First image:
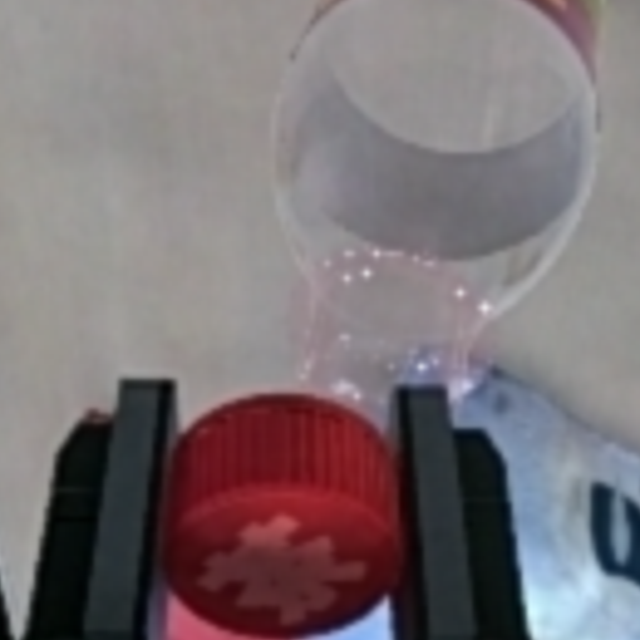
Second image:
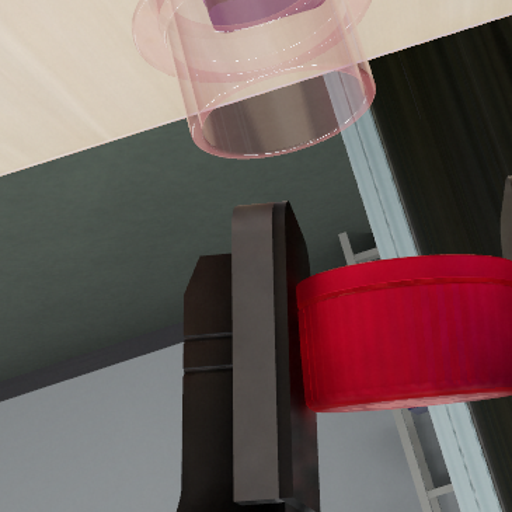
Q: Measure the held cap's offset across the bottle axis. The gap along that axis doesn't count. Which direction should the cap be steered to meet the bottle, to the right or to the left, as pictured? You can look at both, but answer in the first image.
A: It should be steered to the right.
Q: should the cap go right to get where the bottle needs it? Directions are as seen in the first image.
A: yes
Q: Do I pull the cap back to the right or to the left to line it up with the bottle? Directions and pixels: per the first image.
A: right
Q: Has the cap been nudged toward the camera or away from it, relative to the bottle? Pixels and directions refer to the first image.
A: Toward it
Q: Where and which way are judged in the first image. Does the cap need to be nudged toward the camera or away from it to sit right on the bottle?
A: Away from it
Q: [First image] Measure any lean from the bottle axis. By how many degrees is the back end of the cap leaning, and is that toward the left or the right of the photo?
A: 11°, toward the right.
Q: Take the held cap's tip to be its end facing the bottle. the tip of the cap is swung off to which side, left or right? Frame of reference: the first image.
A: left
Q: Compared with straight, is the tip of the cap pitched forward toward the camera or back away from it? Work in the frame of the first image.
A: The tip is pitched back away from the camera.
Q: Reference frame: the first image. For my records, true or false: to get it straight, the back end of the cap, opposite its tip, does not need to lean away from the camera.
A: False
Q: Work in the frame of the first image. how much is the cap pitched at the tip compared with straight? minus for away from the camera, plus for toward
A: -4°
